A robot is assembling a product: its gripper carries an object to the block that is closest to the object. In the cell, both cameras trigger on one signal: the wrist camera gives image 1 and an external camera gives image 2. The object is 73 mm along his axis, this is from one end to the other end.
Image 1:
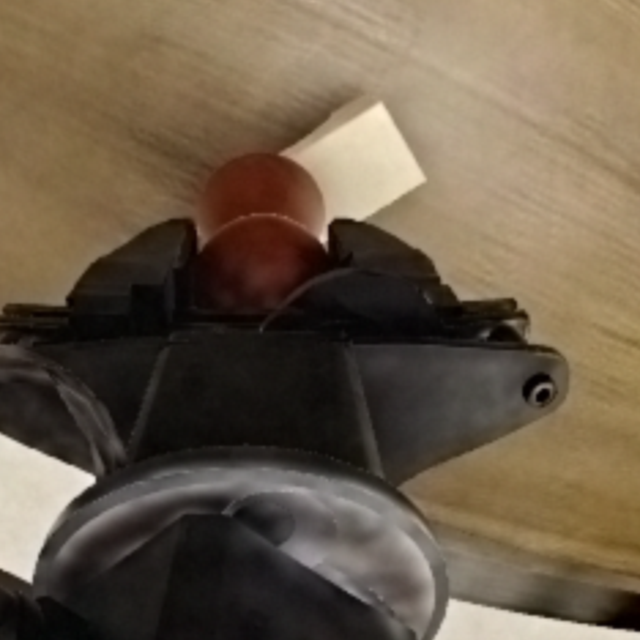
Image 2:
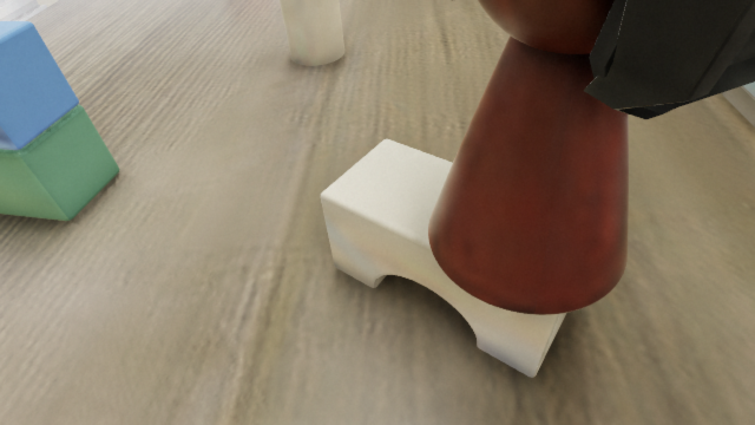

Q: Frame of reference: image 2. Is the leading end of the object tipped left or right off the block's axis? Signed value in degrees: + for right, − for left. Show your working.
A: Leading end at (521, 238)
30 mm back along its center line: (550, 111)
If it were straight, that would be at (551, 112)
The difference has a component of 1.8 px left
At about 6.53 px/mm, that's 1.8 / 6.53 = 0.3 mm
Its tail end leans asin(0.3 / 30) = 1° that way, so its leading end points right
So: 1
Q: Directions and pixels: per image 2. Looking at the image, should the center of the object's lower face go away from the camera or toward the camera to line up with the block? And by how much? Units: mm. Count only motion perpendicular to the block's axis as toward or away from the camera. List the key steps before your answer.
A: Image 2: leading end at (521, 238), block at (454, 204)
Image 1: leading end at (261, 214), block at (319, 193)
Let g be the gap along the axis, d the offset away from image 2's camera, and s the offset to the right in image 2
s ≈ 15.4 mm
In image 2 it looks -6.0 mm out along the axis: 0.73 g + 0.68 d - 0.07 s = -6.0
In image 1 it looks 0.3 mm out along the axis: 0.26 g + 0.81 d + 0.53 s = 0.3
Solving: g = 3.3 mm, d = -10.8 mm
So: Away, 10.8 mm
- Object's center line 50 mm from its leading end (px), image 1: (263, 273)
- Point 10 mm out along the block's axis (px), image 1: (322, 202)
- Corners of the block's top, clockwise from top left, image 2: (317, 194), (384, 136), (608, 216), (562, 308)
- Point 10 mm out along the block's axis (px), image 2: (457, 171)
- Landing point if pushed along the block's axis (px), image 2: (519, 248)
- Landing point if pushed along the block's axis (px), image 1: (261, 211)
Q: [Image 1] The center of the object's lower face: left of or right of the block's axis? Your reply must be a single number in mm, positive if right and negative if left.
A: -18.7
